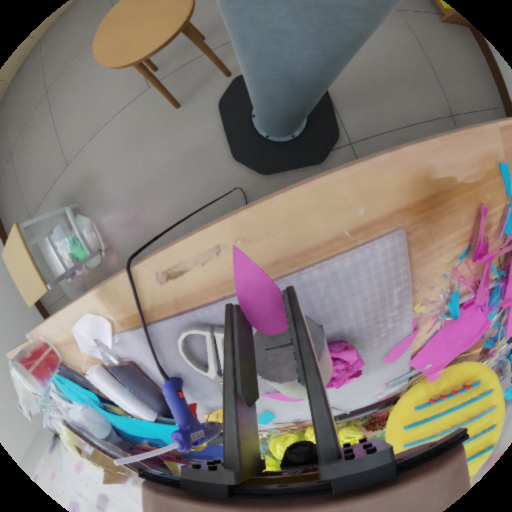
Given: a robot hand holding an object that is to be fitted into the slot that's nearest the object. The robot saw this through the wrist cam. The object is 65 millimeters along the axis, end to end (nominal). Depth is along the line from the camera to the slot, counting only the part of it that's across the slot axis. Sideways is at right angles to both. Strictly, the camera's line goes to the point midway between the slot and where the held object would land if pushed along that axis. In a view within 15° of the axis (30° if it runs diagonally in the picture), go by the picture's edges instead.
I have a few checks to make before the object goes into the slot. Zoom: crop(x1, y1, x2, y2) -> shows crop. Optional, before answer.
crop(210, 220, 370, 380)
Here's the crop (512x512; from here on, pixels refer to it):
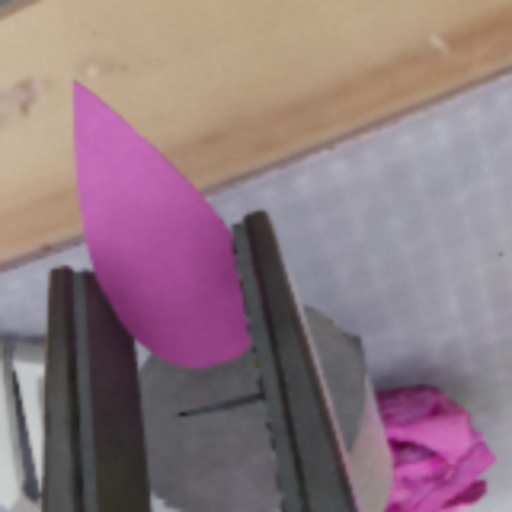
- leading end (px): [217, 362]
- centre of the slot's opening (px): [239, 402]
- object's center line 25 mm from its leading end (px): [171, 273]
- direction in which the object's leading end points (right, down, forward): [0.38, 0.83, 0.40]
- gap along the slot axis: 14 mm
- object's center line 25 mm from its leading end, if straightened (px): [171, 295]
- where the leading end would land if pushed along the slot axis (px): [237, 391]
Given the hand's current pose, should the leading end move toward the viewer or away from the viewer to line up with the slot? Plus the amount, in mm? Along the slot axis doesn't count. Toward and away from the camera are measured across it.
2 mm toward
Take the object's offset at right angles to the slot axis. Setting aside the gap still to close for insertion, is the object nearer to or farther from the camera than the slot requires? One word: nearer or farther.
farther
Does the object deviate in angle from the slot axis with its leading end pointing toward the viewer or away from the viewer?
toward
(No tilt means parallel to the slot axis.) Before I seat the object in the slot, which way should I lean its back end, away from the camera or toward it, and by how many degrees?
Toward the camera, by 11.4 degrees.
